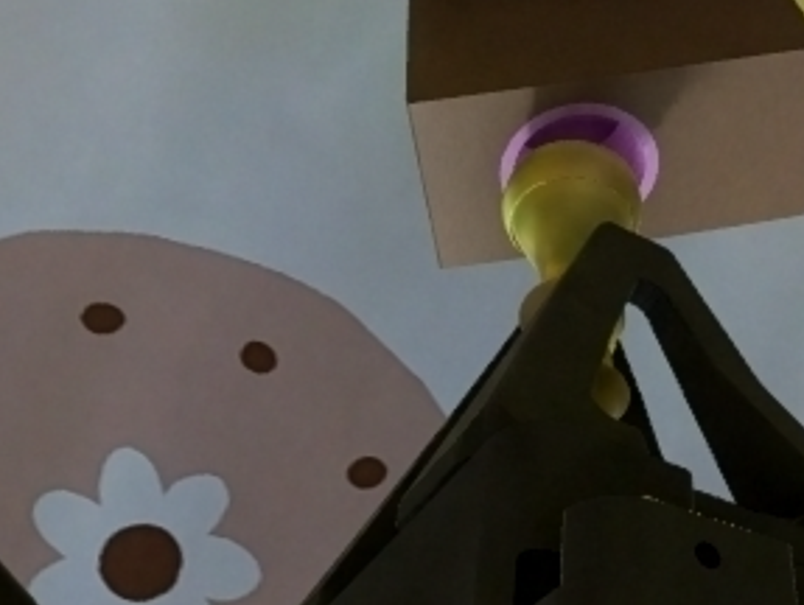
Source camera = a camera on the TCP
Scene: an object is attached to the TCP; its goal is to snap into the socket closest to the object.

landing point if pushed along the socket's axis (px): (566, 161)
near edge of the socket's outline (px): (568, 116)
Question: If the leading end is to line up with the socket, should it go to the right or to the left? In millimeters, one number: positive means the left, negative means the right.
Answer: -2.3
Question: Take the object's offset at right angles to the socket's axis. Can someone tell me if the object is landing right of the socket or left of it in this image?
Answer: It's landing left of it.
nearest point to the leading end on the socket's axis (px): (586, 201)
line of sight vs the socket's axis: 36°
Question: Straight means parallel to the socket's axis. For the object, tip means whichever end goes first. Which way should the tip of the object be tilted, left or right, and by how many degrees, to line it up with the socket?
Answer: Left, 7 degrees
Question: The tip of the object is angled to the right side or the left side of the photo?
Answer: It is angled to the right side.
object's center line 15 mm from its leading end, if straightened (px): (582, 241)
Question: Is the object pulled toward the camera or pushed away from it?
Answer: pulled
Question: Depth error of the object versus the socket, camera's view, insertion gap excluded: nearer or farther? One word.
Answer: nearer
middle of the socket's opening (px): (580, 170)
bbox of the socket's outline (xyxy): [513, 114, 645, 223]
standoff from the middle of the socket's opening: 10.0 mm
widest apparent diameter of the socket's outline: 133 px
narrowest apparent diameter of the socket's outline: 107 px
